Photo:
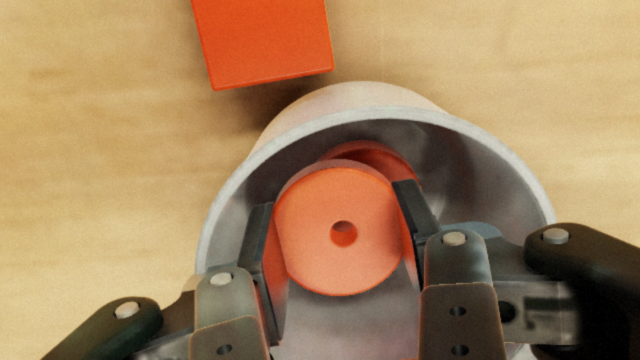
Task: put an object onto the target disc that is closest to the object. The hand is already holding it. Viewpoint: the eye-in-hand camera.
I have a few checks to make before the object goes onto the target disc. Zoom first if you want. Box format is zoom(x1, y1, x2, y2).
zoom(160, 40, 480, 360)
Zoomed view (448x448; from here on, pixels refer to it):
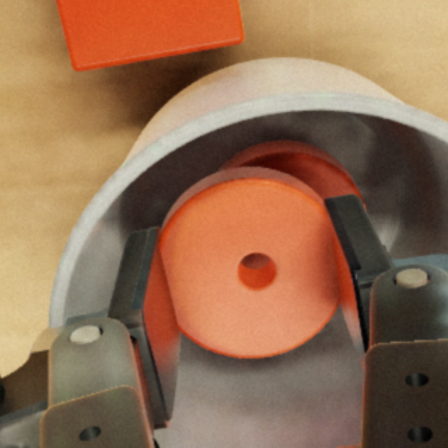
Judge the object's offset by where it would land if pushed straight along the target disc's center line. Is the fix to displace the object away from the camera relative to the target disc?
Yes
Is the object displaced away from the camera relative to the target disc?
No
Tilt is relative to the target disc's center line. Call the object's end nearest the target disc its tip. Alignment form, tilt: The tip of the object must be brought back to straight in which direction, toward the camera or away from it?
The tip must be brought back 5.2° toward the camera.
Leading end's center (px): (249, 253)
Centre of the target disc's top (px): (284, 233)
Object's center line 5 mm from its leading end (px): (249, 263)
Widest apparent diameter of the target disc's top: 170 px
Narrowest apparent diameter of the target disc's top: 152 px
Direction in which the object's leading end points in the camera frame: [0.00, -0.29, 0.96]
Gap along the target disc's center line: 14 mm
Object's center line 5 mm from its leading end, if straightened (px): (250, 265)
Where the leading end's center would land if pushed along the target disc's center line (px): (246, 225)
